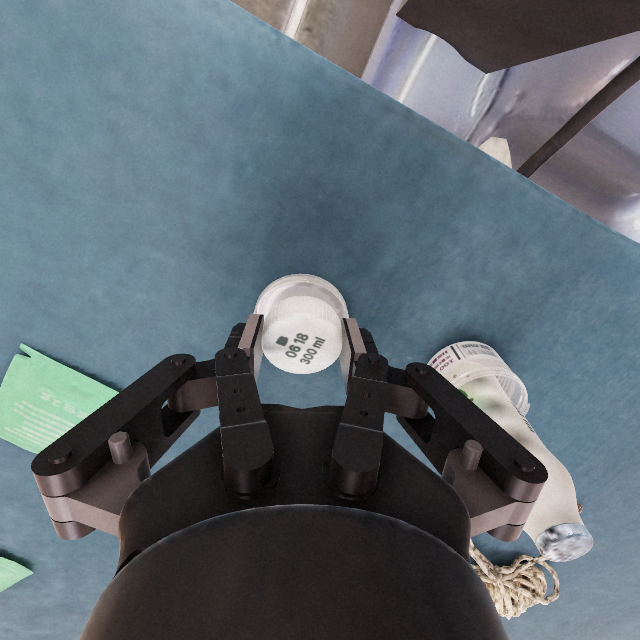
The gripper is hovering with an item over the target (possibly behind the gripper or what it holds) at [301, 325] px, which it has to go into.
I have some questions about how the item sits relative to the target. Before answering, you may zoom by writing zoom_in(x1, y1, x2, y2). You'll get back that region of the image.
zoom_in(180, 170, 450, 440)
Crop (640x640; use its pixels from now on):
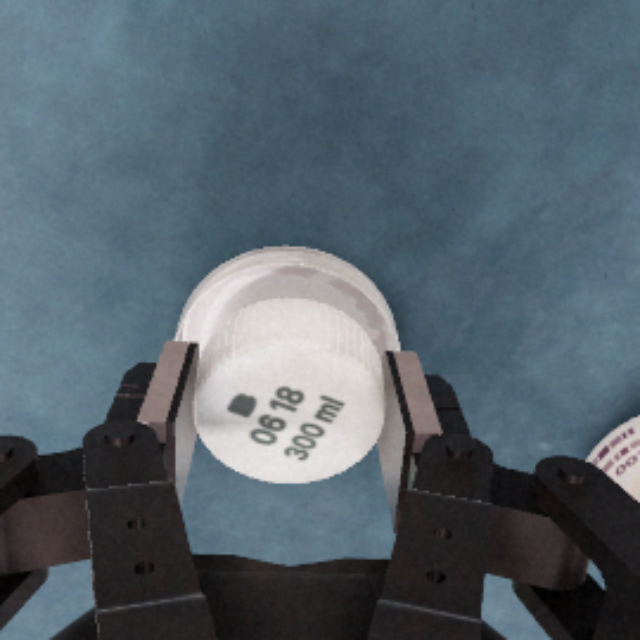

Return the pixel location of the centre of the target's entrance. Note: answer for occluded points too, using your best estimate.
(287,368)

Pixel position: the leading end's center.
(290,368)

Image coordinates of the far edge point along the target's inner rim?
(285,459)

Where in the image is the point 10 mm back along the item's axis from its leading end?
(289,397)

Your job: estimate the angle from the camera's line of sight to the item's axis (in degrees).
39

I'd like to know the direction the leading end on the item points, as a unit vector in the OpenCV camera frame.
[-0.02, -0.62, 0.79]

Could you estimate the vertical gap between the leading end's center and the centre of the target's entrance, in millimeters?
27

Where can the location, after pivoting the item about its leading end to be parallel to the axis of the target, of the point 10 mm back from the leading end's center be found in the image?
(290,391)

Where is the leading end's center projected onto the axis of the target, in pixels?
(285,425)

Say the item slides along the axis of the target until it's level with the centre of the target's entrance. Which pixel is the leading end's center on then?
(291,315)

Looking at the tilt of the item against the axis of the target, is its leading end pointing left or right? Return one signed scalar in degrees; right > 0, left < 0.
1

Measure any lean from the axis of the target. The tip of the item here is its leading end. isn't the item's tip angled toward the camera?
yes

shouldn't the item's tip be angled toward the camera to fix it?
no

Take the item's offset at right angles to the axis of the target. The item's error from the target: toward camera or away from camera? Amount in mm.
Toward camera, 15 mm.

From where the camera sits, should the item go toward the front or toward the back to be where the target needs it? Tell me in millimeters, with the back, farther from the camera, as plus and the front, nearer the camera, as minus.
+15 mm
